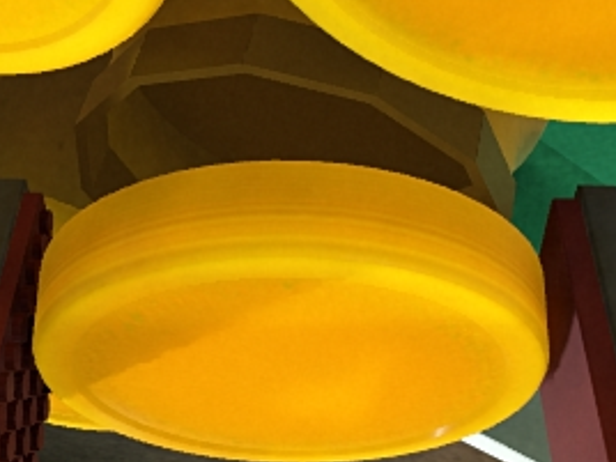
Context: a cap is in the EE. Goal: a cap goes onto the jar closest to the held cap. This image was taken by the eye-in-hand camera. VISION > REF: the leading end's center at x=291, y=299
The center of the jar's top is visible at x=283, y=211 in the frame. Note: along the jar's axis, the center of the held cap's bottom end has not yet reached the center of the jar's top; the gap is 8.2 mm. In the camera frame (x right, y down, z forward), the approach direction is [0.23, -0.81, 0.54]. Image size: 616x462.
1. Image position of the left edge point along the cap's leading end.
x=40, y=280
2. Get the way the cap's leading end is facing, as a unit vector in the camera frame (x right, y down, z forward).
[0.02, -0.83, 0.55]
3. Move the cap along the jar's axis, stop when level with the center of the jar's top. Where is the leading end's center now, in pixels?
x=306, y=242
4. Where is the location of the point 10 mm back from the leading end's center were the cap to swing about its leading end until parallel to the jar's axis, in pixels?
x=271, y=376
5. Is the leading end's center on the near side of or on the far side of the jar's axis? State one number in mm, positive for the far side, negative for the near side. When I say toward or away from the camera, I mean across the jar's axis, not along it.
5.7
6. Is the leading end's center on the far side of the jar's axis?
yes
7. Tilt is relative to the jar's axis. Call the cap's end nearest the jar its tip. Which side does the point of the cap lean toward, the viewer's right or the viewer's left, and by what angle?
The viewer's left, 12.1°
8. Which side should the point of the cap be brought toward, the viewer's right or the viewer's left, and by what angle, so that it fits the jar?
The viewer's right, 12.1°
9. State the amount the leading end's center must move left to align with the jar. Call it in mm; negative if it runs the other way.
3.6
